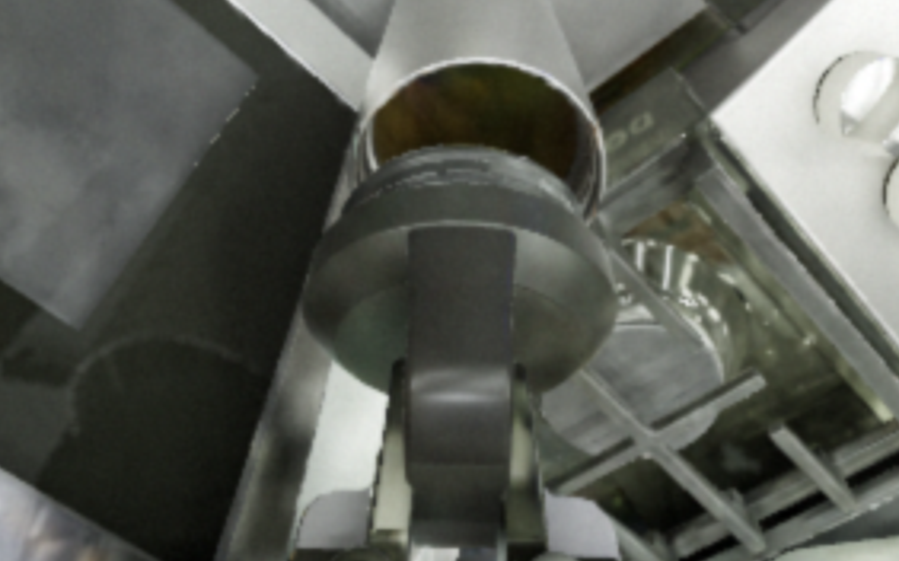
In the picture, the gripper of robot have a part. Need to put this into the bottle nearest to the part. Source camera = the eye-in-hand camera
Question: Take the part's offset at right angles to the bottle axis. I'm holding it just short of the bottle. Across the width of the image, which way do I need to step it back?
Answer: To the right.

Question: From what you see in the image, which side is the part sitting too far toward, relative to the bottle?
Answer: The left

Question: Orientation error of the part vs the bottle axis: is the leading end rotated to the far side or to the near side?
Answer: Near side

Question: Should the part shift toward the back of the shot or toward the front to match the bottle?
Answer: Toward the front

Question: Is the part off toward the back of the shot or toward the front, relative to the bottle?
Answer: Toward the back
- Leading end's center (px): (461, 219)
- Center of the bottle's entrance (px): (477, 177)
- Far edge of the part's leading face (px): (463, 284)
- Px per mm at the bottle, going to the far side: 3.0
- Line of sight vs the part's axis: 53°
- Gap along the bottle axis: 9.0 mm
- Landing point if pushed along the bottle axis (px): (461, 200)
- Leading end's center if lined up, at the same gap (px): (477, 195)
